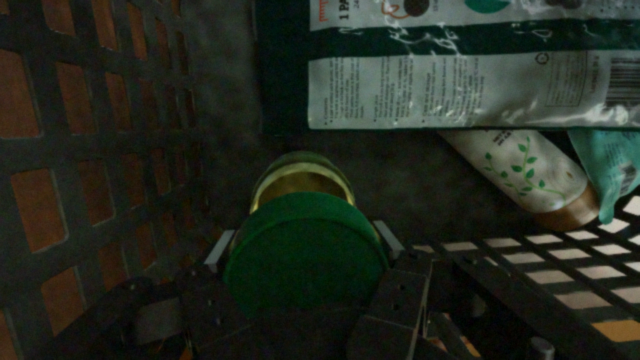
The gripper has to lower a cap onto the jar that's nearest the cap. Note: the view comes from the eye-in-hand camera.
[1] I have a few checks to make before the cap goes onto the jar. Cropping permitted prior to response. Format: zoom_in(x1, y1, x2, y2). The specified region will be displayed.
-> zoom_in(150, 110, 400, 360)
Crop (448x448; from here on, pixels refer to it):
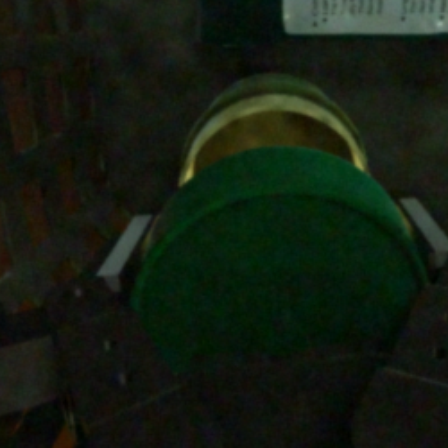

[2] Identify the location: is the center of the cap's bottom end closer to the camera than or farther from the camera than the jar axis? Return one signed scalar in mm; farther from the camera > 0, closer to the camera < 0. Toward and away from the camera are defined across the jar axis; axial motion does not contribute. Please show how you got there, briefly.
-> Leading end at x=280, y=270, jar at x=276, y=201
Gap along the axis ≈ 29.9 mm
Pushed straight on, it lands at x=277, y=225
Its miss has a component of 24.2 px farther from the camera
Scale that way ≈ 2.99 px/mm
Offset = 24.2 / 2.99 = 8.1 mm
Final answer: 8.1

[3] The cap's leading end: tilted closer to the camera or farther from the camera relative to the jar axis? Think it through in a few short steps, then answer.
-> Leading end at x=280, y=270
20 mm back along its center line: x=283, y=319
If it were straight, that would be at x=283, y=313
The difference has a component of 5.9 px farther from the camera
At about 4.05 px/mm, that's 5.9 / 4.05 = 1.5 mm
Its back end leans asin(1.5 / 20) = 4° that way, so its leading end points closer to the camera
Final answer: closer

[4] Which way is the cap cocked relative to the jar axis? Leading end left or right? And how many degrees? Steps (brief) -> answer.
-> Leading end at x=280, y=270
20 mm back along its center line: x=283, y=319
If it were straight, that would be at x=283, y=313
The difference has a component of 0.9 px left
At about 4.51 px/mm, that's 0.9 / 4.51 = 0.2 mm
Its back end leans asin(0.2 / 20) = 1° that way, so its leading end points right
Final answer: 1° right

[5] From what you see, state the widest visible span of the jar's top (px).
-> 198

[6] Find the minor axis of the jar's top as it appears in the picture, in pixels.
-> 185

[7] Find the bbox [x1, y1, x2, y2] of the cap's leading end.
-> [146, 145, 410, 378]

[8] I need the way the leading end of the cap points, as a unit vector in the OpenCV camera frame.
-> [-0.07, -0.27, 0.96]
